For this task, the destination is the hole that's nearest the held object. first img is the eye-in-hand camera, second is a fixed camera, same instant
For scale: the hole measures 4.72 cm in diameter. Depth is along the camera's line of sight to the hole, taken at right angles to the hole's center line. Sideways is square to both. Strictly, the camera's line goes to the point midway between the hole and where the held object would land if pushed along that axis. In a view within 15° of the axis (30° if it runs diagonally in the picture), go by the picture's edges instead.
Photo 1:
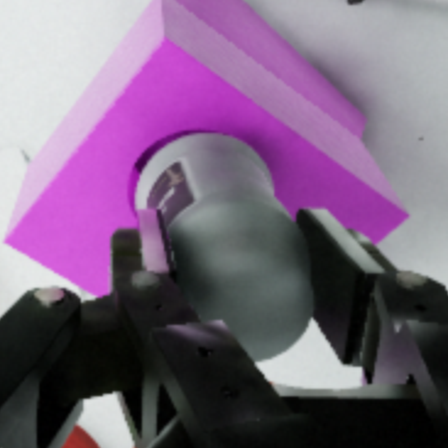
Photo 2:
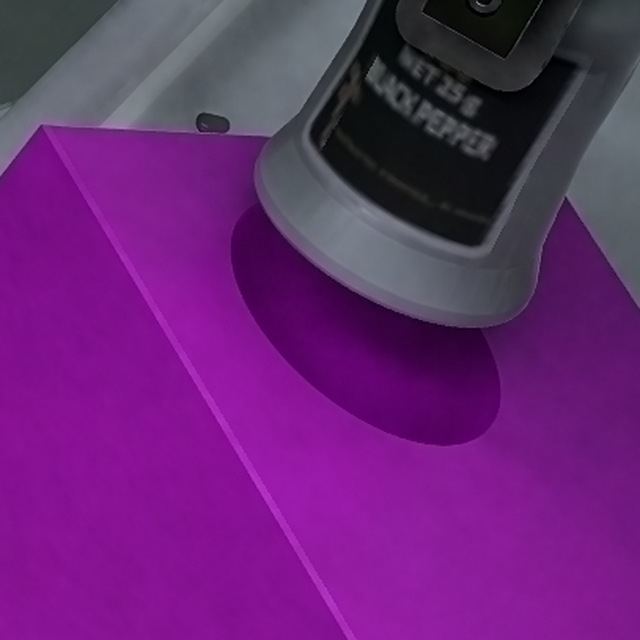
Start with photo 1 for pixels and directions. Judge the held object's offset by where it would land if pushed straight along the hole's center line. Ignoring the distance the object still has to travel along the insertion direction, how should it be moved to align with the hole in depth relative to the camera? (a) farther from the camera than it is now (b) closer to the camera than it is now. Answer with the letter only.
a

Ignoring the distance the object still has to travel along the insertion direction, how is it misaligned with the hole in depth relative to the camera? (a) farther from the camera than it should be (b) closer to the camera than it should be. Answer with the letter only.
b

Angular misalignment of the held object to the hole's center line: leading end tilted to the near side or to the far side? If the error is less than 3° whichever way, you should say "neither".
far side

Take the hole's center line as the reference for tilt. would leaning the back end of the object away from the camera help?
yes

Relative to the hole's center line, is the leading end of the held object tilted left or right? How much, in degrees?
left, 5.4°

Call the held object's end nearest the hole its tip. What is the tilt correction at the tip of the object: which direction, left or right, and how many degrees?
Right, 5.4°

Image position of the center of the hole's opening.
[195, 191]

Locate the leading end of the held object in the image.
[203, 197]

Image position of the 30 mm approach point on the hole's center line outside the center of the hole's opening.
[202, 242]

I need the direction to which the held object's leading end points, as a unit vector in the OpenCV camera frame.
[0.02, -0.34, 0.94]

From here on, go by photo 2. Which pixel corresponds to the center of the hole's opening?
[367, 319]

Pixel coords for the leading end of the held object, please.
[389, 235]

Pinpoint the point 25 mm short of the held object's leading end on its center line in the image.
[466, 95]

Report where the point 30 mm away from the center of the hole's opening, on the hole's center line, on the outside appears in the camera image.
[486, 181]

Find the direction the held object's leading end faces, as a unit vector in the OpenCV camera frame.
[-0.40, 0.77, 0.49]

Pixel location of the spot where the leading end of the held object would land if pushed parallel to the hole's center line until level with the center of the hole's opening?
[340, 292]

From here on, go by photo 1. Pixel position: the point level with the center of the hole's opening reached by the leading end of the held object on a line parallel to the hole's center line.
[200, 177]

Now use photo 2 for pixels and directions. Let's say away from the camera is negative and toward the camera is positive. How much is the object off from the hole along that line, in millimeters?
-0.8 mm

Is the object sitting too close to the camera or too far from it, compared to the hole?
Too far
